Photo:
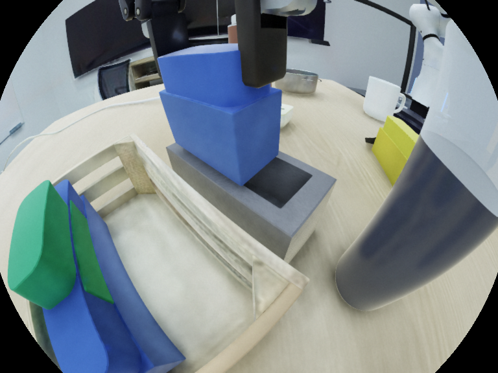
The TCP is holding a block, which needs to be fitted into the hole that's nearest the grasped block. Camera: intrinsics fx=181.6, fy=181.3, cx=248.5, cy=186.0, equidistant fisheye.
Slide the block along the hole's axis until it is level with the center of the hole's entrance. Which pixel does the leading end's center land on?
(222, 154)

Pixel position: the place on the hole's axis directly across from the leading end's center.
(251, 155)

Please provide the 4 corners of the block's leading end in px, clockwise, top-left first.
(175, 142), (209, 122), (279, 153), (241, 186)

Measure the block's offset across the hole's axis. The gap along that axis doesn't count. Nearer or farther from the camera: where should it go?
nearer

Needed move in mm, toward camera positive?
12.0 mm

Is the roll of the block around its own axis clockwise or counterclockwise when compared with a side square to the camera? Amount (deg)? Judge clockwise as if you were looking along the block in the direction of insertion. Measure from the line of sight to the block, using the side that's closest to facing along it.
35° counterclockwise

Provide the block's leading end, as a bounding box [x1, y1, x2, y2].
[175, 122, 279, 186]

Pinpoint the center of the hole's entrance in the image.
(251, 164)

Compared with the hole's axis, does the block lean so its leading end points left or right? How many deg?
3° right

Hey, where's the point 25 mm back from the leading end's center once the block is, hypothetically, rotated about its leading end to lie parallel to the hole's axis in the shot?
(217, 107)

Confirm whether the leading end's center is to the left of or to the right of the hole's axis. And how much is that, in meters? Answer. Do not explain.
0.0172 m left

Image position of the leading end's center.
(221, 146)

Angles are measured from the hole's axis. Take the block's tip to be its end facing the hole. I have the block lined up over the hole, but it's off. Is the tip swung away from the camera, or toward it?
Away from the camera.

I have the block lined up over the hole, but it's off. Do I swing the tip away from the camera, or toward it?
Toward the camera.
